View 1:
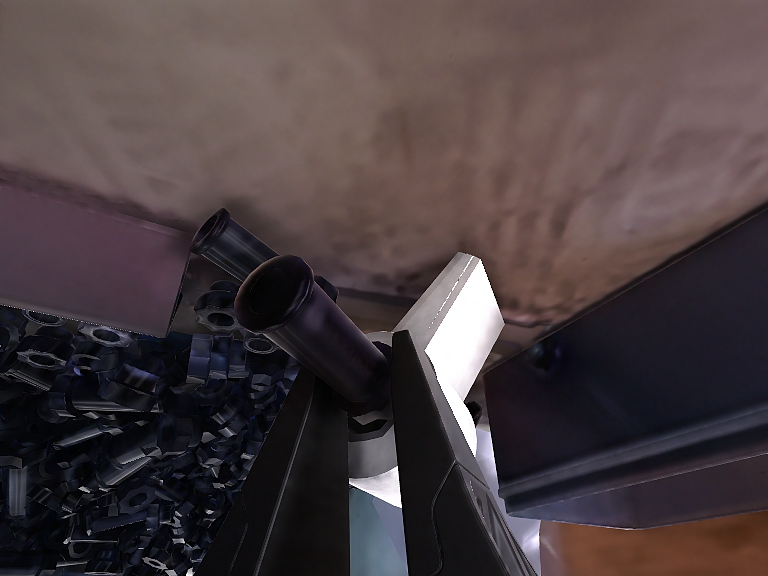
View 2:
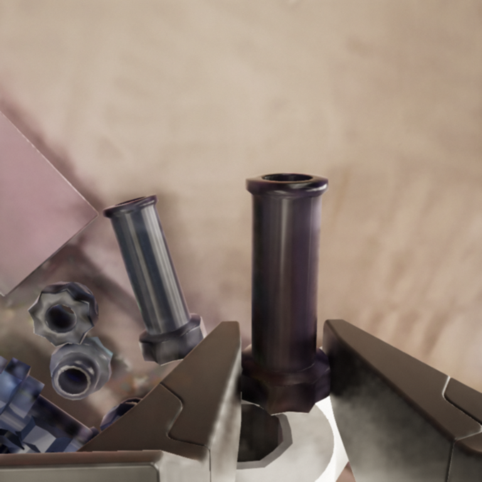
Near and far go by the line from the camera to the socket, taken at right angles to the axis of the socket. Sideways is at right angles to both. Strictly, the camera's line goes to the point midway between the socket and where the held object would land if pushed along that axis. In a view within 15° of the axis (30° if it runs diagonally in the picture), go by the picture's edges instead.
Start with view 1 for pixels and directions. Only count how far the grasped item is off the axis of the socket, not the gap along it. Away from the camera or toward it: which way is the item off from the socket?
toward
